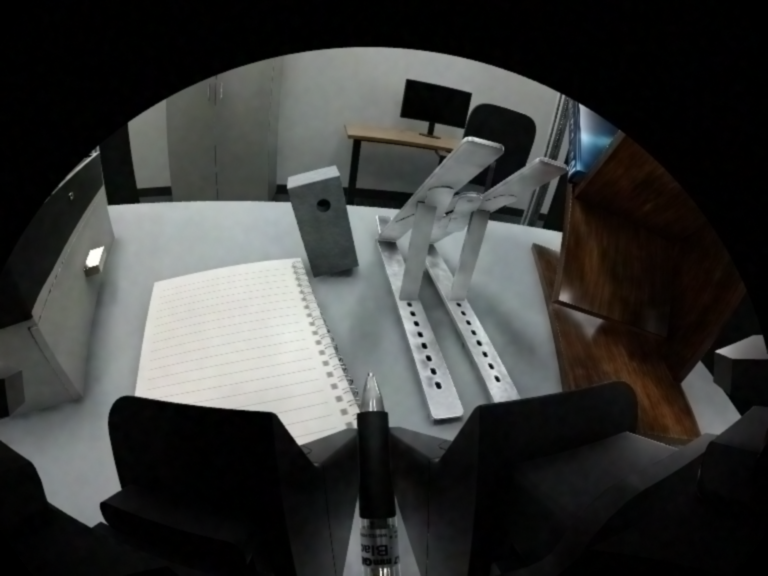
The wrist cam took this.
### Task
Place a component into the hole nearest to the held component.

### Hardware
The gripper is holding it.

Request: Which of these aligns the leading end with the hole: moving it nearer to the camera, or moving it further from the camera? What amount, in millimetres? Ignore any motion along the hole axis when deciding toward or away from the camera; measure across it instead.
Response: nearer, 1 mm
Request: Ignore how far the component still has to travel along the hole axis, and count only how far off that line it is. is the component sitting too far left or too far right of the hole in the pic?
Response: too far right
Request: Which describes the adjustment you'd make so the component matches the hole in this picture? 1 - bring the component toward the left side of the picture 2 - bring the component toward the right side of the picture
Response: 1
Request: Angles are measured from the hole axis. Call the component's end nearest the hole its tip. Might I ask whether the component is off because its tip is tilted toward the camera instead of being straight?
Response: Yes
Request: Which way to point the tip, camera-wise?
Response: Away from the camera.
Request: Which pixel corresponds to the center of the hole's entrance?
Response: x=323, y=205
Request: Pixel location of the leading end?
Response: x=370, y=370
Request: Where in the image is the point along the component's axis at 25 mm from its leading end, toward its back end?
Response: x=373, y=436
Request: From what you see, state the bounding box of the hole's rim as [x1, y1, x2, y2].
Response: [316, 199, 330, 212]
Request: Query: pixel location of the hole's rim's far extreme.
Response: x=324, y=212
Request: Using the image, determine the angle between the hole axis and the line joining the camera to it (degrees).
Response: 22 deg
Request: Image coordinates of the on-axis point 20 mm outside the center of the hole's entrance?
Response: x=325, y=215
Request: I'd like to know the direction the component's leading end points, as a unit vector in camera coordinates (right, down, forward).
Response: [-0.06, -0.82, 0.58]
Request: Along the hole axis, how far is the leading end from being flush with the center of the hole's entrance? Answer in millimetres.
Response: 164 mm
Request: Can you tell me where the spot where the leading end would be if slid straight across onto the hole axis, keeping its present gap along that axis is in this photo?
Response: x=363, y=371
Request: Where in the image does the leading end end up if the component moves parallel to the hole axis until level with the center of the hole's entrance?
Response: x=327, y=205
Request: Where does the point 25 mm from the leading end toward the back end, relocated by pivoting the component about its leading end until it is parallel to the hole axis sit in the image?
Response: x=387, y=428
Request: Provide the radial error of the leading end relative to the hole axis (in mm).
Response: 3 mm
